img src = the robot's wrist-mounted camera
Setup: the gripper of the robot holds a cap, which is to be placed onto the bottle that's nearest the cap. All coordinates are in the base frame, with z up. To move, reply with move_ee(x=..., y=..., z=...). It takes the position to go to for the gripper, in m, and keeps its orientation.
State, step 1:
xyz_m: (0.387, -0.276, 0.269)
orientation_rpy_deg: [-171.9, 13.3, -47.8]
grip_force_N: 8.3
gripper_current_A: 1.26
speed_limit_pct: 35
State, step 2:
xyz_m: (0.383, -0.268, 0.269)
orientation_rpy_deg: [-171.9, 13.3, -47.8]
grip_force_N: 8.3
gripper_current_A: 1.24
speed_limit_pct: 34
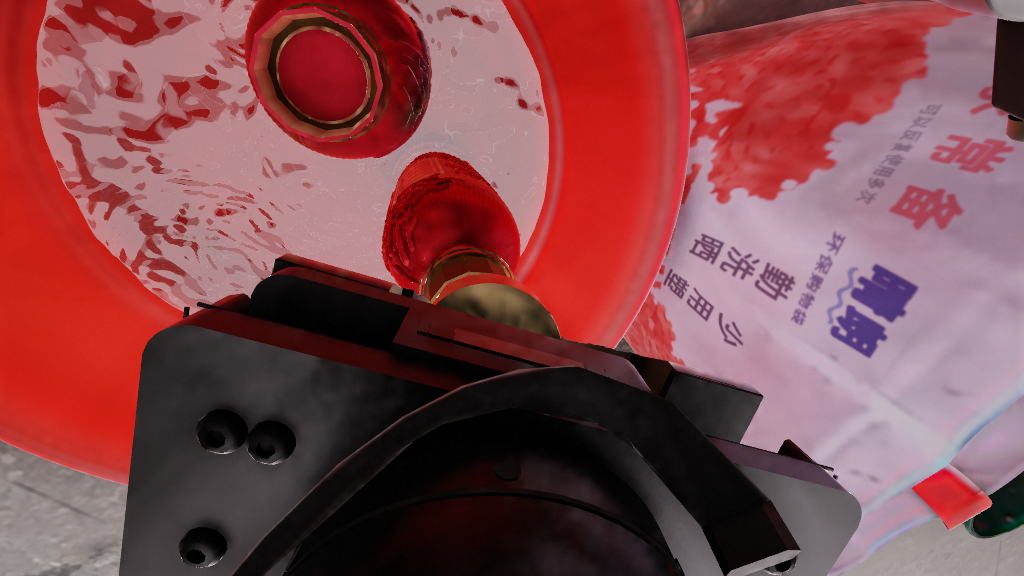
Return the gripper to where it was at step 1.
move_ee(x=0.387, y=-0.276, z=0.269)

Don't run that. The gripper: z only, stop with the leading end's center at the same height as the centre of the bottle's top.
move_ee(x=0.383, y=-0.268, z=0.234)

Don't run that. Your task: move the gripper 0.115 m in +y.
move_ee(x=0.383, y=-0.153, z=0.269)

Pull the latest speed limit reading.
34%
